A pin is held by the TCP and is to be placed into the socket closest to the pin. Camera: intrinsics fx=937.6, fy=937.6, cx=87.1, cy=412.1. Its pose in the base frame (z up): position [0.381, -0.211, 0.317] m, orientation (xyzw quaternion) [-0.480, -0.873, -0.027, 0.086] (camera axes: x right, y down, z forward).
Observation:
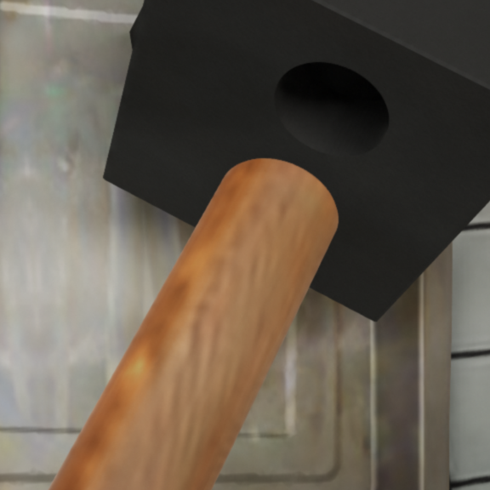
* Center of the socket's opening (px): (330, 111)
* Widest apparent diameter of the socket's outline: 119 px
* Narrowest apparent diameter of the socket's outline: 87 px
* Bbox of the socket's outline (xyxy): [274, 62, 389, 156]
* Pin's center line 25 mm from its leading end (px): (234, 290)
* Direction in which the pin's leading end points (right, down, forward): [0.45, -0.79, 0.42]
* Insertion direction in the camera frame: [0.47, -0.81, 0.36]
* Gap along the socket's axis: 34 mm
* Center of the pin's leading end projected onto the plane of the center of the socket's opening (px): (339, 94)

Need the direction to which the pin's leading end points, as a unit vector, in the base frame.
[-0.95, 0.00, -0.31]

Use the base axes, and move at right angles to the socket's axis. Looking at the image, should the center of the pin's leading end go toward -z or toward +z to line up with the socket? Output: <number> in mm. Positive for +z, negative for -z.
-6

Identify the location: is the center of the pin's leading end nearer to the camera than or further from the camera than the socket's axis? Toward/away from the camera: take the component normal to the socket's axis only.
Nearer

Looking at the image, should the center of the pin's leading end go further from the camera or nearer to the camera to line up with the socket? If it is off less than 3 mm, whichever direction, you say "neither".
Further

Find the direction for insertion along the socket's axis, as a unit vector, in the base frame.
[-0.97, 0.00, -0.24]

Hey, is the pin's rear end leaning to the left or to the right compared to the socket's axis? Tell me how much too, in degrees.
1° right

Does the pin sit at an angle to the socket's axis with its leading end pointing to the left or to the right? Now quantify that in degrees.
1° left

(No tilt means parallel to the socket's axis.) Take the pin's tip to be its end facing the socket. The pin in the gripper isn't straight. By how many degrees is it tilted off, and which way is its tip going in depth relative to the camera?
4°, tip away from the camera

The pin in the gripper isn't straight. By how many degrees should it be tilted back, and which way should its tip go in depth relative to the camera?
4°, tip toward the camera

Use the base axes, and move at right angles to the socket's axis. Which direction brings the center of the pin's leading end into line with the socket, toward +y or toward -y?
+y

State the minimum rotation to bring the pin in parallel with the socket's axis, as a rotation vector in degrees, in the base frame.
[0, 4, 0]
